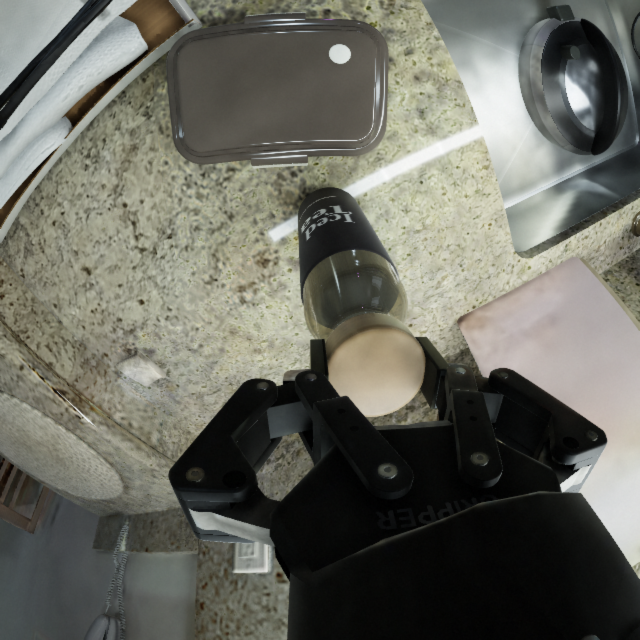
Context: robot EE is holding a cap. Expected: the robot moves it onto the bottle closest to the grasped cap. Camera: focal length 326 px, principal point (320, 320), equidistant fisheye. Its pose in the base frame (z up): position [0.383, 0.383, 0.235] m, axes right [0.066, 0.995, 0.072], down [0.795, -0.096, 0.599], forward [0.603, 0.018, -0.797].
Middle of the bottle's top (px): (364, 340)
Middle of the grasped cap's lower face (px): (369, 356)
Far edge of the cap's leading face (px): (379, 393)
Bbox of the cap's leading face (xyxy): [321, 311, 414, 396]
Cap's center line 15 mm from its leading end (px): (374, 370)
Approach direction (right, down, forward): [-0.07, -0.60, 0.80]
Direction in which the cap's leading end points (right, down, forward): [-0.04, -0.34, 0.94]
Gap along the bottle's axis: 15.9 mm
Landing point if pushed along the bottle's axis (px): (364, 337)
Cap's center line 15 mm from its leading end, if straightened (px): (374, 377)
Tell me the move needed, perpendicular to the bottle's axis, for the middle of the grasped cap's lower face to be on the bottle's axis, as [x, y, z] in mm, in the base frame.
[2.5, 0.5, 0.0]
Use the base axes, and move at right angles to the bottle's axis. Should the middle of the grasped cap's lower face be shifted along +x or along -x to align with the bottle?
+x
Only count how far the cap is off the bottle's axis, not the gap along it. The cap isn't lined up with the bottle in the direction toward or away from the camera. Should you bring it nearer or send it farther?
Farther
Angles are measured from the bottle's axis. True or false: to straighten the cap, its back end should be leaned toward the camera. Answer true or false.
false
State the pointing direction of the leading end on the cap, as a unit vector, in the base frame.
[0.29, 0.01, -0.96]
